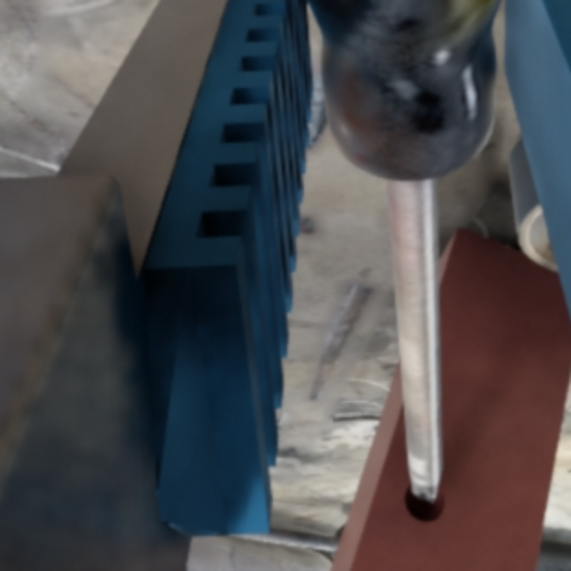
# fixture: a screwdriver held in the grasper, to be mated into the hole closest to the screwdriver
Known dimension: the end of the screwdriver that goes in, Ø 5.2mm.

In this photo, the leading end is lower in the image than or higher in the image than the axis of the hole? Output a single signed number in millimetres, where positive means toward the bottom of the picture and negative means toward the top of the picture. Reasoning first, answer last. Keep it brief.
Leading end at (427, 496), hole at (424, 500)
Gap along the axis ≈ 2.3 mm
Pushed straight in, it lands at (423, 501)
Its miss has a component of 1.6 px toward the bottom of the picture
Scale that way ≈ 6.16 px/mm
Offset = 1.6 / 6.16 = 0.3 mm
Answer: 0.3
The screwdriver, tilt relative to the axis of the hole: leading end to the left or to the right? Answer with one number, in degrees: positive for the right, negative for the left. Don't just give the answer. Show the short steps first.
Leading end at (427, 496)
50 mm back along its center line: (421, 357)
If it were straight, that would be at (531, 360)
The difference has a component of 106.4 px to the left
At about 7.29 px/mm, that's 106.4 / 7.29 = 14.6 mm
Its back end leans asin(14.6 / 50) = 17° that way, so its leading end points to the right
Answer: 17
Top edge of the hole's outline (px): (424, 478)
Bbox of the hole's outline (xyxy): [404, 478, 444, 522]
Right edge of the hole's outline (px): (445, 502)
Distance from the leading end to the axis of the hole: 0.4 mm
